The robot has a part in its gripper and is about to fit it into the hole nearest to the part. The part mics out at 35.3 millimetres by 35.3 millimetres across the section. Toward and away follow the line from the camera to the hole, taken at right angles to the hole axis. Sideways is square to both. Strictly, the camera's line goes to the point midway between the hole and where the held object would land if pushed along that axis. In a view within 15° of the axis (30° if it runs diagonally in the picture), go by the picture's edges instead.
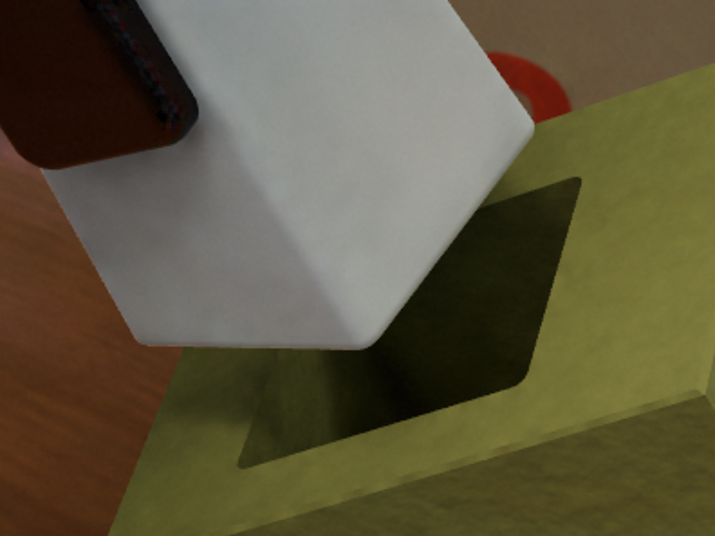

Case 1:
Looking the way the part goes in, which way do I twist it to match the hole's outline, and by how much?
Counterclockwise, 22°

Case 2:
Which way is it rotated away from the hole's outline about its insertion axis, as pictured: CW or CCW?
CW
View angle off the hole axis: 62°
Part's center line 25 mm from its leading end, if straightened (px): (215, 58)
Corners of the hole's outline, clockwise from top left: (310, 264), (584, 173), (524, 383), (233, 472)

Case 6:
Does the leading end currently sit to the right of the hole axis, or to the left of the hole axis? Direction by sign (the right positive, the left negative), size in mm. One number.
-1.6

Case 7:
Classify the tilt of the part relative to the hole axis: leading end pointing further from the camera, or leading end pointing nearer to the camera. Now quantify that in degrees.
Further, 1°

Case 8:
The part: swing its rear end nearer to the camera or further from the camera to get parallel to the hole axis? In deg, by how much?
Further, 1°
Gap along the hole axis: 12.9 mm
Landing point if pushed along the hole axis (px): (399, 328)
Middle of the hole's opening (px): (411, 320)
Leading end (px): (339, 240)
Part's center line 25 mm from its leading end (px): (222, 56)

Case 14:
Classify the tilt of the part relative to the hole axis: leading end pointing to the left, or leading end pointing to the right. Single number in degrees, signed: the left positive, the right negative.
+2
